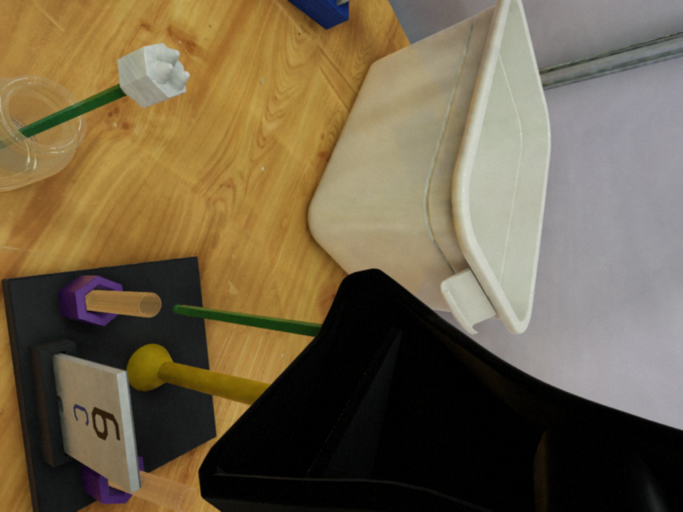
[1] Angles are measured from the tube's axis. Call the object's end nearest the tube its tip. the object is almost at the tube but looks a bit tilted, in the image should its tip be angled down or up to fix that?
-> its tip should be angled down.
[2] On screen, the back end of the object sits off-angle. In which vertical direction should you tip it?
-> Up
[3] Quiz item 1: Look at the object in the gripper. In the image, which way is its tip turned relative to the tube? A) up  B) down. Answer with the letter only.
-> A
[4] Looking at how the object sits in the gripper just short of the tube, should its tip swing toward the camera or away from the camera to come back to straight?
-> Its tip should swing 3.1° toward the camera.
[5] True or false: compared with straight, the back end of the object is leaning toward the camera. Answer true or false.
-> true
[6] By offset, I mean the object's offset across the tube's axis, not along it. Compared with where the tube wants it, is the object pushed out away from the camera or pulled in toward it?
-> Pushed out
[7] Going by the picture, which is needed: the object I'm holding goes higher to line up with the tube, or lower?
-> higher
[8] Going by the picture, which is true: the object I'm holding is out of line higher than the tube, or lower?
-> lower
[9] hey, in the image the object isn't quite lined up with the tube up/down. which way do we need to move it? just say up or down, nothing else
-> up
